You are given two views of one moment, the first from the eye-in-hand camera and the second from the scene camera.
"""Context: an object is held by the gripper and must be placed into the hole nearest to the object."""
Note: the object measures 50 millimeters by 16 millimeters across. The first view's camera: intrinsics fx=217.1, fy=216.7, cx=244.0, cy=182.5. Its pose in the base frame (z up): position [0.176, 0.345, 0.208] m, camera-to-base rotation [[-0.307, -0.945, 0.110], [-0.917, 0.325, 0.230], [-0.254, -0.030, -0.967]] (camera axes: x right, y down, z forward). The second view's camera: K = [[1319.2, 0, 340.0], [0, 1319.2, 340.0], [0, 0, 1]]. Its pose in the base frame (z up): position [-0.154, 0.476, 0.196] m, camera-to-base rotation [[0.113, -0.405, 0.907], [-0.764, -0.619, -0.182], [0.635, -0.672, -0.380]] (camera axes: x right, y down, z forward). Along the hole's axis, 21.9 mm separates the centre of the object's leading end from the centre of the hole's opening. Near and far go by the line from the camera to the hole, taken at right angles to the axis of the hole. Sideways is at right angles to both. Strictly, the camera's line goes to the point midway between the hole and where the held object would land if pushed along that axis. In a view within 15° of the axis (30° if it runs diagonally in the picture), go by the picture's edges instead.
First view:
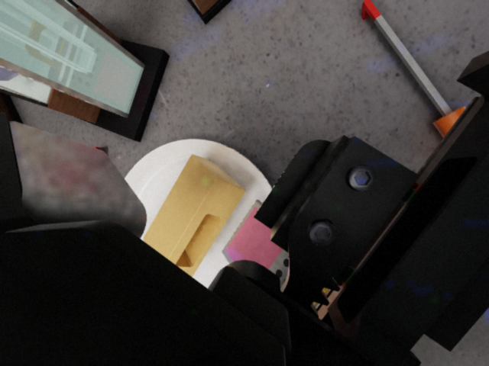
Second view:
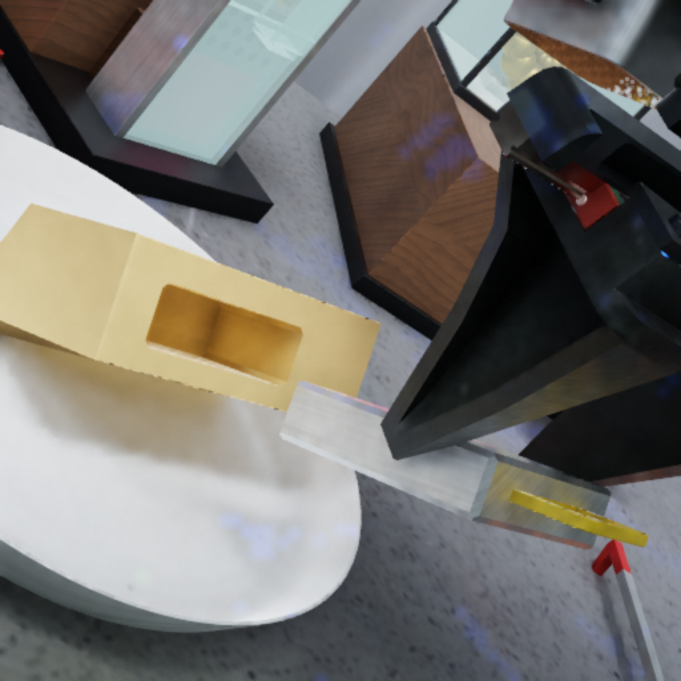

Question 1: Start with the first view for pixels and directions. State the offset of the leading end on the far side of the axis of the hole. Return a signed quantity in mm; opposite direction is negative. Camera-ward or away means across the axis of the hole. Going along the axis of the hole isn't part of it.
-4.1

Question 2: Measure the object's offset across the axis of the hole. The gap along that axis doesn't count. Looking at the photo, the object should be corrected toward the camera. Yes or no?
No
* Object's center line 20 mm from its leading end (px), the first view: (259, 244)
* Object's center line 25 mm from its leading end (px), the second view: (413, 452)
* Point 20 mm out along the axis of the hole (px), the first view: (209, 258)
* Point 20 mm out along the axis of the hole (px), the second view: (276, 354)
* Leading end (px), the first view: (244, 227)
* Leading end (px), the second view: (349, 426)

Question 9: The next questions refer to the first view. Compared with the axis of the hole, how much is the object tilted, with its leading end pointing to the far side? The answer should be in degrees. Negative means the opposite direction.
-1
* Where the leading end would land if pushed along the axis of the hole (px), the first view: (230, 212)
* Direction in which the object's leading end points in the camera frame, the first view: [-0.53, -0.45, 0.72]
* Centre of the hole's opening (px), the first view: (199, 241)

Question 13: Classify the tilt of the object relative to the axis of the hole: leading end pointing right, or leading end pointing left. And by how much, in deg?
Right, 1 degree

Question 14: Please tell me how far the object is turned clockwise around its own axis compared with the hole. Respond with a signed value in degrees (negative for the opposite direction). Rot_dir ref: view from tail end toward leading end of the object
1
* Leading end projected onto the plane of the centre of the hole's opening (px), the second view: (297, 406)
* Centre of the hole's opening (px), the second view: (228, 337)
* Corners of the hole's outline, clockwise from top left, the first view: (206, 213), (222, 217), (192, 267), (174, 266)
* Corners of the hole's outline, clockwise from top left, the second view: (165, 280), (304, 328), (285, 388), (143, 346)

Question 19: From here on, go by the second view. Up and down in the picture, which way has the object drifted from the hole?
Down

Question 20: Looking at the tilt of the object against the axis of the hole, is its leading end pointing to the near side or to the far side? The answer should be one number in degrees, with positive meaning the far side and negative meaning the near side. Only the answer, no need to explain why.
1
